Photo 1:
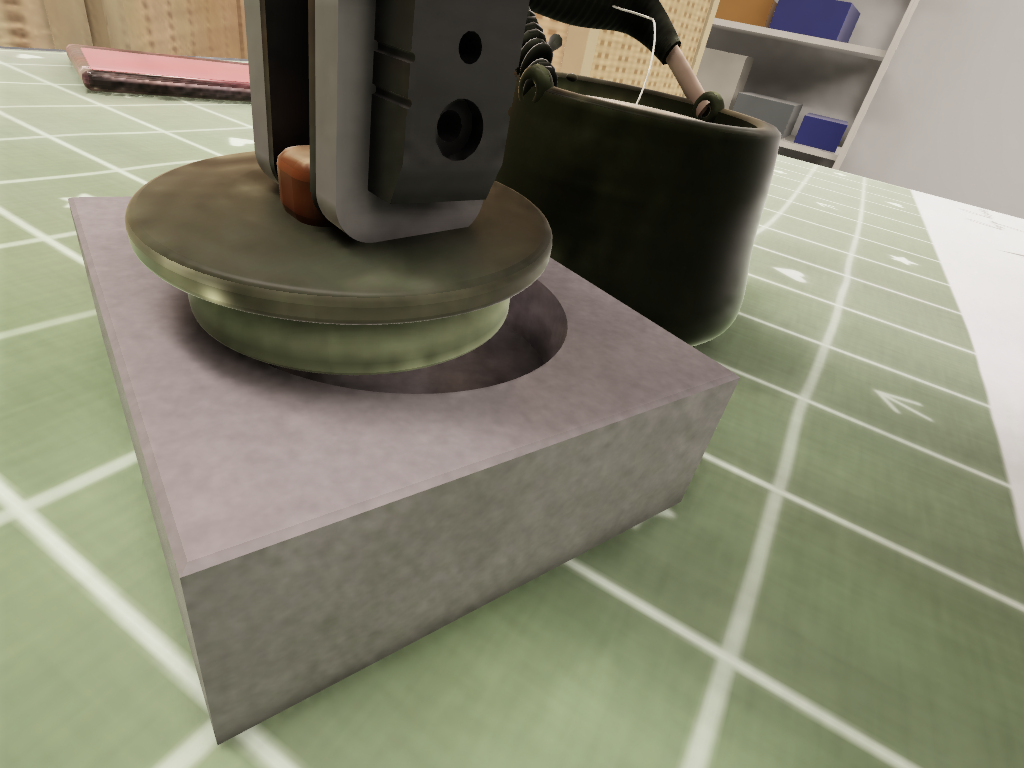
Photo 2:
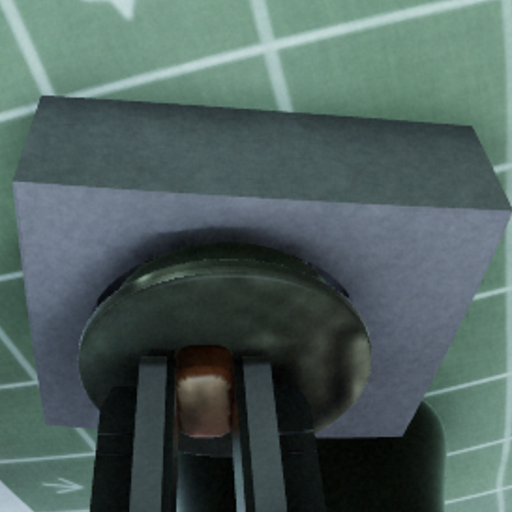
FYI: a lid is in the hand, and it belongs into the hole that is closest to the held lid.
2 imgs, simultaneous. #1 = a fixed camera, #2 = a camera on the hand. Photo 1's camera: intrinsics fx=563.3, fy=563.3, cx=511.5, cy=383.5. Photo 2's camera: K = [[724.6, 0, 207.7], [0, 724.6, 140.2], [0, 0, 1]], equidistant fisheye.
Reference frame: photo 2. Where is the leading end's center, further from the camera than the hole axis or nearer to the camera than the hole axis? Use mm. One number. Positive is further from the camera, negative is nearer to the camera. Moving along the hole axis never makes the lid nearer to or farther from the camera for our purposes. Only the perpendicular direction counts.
-7.3
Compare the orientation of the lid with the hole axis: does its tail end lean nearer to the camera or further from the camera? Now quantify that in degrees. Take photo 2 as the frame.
nearer, 3°
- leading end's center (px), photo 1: [360, 289]
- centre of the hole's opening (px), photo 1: [397, 292]
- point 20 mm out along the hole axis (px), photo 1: [406, 174]
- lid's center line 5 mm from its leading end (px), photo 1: [359, 261]
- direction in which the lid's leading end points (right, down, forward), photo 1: [-0.13, 0.81, 0.58]
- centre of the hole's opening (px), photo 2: [223, 341]
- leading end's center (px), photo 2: [224, 327]
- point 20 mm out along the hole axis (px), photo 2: [225, 417]
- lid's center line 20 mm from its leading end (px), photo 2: [226, 401]
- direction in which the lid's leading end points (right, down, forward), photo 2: [0.00, -0.54, 0.84]
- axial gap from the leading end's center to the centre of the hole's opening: 1.8 mm
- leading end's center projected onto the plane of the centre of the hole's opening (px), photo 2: [224, 320]
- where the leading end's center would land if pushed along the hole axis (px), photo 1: [359, 299]
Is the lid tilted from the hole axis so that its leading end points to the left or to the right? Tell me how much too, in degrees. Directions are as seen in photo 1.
right, 3°
